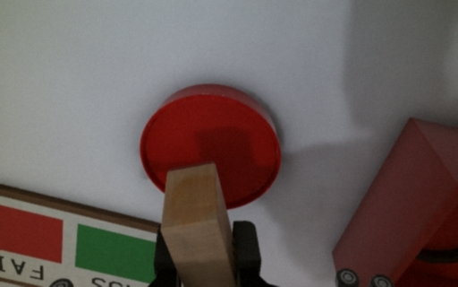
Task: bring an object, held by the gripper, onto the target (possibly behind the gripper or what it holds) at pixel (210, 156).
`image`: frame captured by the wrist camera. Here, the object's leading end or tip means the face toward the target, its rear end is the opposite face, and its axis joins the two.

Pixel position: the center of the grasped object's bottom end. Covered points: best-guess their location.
[204, 208]

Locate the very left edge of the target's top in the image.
[143, 144]

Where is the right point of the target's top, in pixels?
[275, 167]

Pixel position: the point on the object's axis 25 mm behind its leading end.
[205, 262]

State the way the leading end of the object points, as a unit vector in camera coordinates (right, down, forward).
[-0.07, -0.55, 0.83]

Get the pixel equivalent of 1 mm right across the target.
2.3

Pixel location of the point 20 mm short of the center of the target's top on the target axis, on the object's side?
[205, 186]

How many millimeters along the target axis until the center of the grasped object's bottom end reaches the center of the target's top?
27.9 mm

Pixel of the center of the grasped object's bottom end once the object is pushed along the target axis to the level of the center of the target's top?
[212, 164]

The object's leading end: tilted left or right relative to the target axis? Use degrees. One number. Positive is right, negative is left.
-7

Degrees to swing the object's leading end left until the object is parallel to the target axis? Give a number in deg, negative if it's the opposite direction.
-7

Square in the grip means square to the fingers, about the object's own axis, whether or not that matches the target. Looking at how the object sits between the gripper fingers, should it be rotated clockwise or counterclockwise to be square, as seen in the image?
Clockwise

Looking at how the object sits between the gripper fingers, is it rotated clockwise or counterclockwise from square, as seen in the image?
Counterclockwise

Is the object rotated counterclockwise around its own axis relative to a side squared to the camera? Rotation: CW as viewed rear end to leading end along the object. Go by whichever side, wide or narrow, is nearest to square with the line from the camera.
yes

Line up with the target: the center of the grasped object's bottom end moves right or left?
left

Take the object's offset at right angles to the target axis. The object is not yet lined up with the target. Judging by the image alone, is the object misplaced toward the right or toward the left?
Toward the right

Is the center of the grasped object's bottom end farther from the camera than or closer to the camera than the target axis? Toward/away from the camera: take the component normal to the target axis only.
farther

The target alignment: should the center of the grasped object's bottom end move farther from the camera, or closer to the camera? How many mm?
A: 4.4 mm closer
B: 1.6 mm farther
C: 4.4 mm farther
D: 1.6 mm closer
A

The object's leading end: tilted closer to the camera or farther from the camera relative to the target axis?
farther

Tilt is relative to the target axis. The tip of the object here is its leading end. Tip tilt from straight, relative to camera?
2° away from the camera.
